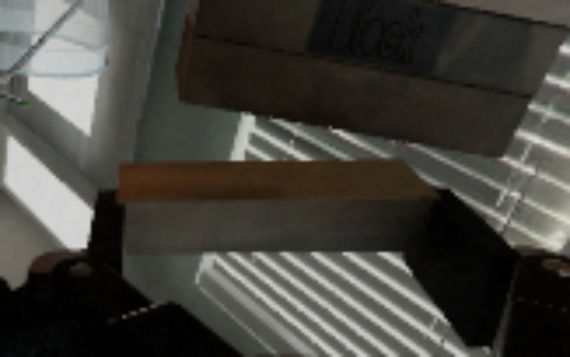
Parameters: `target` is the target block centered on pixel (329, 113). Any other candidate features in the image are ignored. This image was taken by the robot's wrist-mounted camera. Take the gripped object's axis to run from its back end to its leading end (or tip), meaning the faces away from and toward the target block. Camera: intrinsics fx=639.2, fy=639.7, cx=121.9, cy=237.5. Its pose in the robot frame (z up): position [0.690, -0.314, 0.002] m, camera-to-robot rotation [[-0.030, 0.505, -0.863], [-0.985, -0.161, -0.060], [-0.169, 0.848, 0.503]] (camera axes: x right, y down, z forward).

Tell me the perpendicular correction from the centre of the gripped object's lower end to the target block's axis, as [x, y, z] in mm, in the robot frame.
[-3.2, -10.4, 0.0]
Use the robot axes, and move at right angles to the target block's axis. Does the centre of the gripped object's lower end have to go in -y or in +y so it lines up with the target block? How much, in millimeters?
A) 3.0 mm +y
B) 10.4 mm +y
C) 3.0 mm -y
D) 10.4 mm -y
D
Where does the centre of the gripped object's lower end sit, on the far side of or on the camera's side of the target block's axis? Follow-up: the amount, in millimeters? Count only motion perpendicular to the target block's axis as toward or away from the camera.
Unclear from this view: probably between 17.0 mm to the camera's side and 3.0 mm to the camera's side. A closer look or another angle would help.
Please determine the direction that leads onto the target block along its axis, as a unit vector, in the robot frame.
[0.00, 0.00, -1.00]
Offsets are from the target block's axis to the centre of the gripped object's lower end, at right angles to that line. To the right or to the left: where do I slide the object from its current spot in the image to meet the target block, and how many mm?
To the right, 8.9 mm
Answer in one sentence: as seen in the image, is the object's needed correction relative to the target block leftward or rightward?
Its needed correction is rightward.
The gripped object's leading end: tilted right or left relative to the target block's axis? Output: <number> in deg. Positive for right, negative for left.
-11
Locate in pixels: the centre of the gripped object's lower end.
(268, 178)
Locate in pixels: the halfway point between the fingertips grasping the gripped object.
(260, 209)
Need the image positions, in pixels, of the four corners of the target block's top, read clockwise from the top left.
(173, 70), (457, 122), (504, 161), (177, 103)
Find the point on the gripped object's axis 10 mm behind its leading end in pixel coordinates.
(265, 214)
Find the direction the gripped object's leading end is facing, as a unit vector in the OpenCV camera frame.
[-0.02, -0.88, -0.47]
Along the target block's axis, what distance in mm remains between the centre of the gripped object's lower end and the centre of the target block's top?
17.6 mm
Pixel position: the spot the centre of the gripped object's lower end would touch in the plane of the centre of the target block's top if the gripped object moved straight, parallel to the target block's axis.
(289, 110)
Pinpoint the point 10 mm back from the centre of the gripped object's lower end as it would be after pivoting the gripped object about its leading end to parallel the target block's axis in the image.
(257, 213)
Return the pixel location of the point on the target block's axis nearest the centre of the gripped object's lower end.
(306, 179)
